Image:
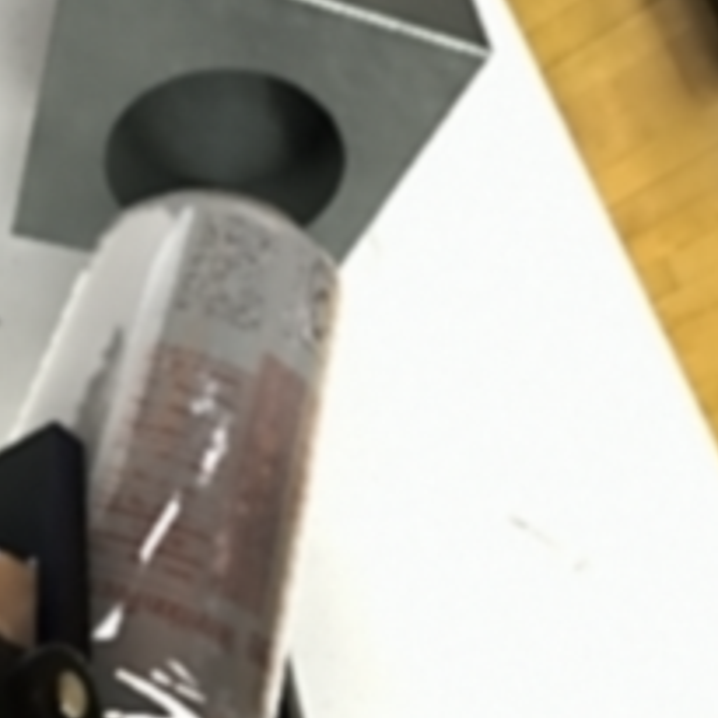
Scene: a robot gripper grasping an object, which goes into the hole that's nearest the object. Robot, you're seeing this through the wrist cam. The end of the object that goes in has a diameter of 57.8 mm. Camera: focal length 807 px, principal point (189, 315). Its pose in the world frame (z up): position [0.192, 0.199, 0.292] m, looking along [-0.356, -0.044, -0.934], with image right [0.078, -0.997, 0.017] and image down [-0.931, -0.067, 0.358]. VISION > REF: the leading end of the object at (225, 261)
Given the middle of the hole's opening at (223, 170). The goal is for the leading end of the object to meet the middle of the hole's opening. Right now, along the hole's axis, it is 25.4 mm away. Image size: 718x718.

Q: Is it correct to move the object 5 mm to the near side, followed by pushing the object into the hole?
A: No. Tilt the object's back end 13° right, pivoting on its leading end. Then make that move, and slide it straight in.
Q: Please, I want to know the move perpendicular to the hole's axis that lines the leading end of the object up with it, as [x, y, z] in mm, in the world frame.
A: [3.9, 0.7, 2.4]
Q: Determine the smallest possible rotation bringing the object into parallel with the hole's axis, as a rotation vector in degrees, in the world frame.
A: [11, 3, 7]
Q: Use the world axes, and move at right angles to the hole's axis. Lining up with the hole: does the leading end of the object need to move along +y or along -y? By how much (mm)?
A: 1 mm +y
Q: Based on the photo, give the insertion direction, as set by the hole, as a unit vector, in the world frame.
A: [0.52, 0.00, -0.85]
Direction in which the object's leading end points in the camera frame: [0.25, -0.79, 0.57]
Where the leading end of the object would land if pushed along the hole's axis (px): (224, 184)
